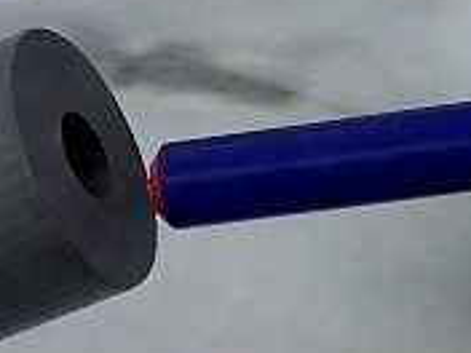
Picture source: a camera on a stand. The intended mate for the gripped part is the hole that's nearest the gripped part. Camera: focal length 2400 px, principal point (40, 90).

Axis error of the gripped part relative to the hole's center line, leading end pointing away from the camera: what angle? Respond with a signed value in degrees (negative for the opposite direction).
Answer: -11.8
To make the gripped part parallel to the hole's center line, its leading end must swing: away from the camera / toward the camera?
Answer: away
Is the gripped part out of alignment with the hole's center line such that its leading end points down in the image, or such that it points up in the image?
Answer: up
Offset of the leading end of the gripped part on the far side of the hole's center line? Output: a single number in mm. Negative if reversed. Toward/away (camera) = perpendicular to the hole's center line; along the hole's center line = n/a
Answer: -1.9
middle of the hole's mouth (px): (86, 155)
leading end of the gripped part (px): (148, 189)
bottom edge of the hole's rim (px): (105, 199)
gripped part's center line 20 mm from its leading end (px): (379, 158)
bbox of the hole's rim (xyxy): [61, 111, 111, 200]
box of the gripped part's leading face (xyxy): [140, 150, 156, 228]
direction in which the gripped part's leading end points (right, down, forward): [-0.97, 0.14, 0.21]
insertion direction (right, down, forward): [-0.84, 0.37, 0.40]
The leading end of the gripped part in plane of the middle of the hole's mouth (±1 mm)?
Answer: no
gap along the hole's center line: 5.0 mm
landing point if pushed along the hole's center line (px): (99, 209)
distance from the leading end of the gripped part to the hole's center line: 5.2 mm
